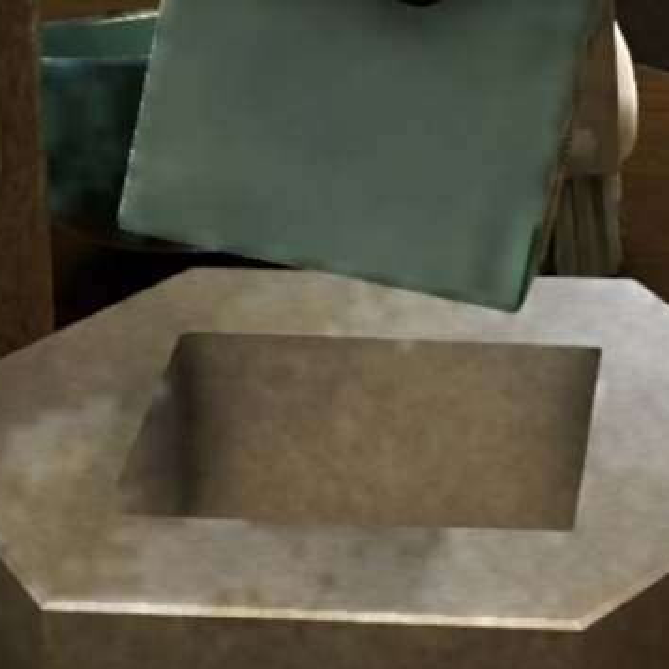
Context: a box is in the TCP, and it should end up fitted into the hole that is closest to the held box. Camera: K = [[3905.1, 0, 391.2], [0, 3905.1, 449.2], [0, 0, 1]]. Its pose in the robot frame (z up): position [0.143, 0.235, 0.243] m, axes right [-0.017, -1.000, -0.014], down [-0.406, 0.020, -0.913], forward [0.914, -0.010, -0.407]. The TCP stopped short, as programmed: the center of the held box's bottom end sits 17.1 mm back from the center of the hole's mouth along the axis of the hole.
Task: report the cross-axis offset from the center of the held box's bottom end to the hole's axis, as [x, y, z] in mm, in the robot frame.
[-15.8, -2.8, 0.0]

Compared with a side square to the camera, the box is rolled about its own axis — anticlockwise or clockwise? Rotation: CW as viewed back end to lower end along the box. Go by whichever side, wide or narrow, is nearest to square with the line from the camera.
Clockwise

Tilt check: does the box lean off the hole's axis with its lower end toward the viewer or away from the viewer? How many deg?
Toward, 14 degrees

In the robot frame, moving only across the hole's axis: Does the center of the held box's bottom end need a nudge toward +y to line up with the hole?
No

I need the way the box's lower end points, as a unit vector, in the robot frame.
[-0.23, 0.23, -0.94]

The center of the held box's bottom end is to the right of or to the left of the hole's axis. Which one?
Left

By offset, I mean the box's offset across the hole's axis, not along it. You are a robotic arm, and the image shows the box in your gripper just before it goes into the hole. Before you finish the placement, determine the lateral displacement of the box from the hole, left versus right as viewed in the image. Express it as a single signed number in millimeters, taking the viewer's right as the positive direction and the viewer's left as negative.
-2.9 mm

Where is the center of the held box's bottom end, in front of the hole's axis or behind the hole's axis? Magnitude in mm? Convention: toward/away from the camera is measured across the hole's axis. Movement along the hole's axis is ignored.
Behind, 15.8 mm

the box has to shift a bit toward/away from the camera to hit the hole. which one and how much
toward, 15.8 mm

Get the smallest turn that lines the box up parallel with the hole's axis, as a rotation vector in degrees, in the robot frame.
[-13, -14, 0]

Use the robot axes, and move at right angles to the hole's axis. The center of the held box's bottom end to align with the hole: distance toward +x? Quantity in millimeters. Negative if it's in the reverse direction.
-15.8

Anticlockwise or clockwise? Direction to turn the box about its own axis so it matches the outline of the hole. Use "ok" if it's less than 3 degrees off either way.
ok

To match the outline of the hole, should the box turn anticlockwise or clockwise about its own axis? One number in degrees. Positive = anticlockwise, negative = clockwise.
1
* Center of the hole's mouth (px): (365, 425)
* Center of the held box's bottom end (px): (340, 253)
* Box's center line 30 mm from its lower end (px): (389, 22)
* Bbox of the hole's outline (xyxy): [102, 331, 604, 531]
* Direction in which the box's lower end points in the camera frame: [-0.21, 0.96, 0.17]
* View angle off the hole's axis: 66 degrees
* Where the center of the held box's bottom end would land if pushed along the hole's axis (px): (342, 376)
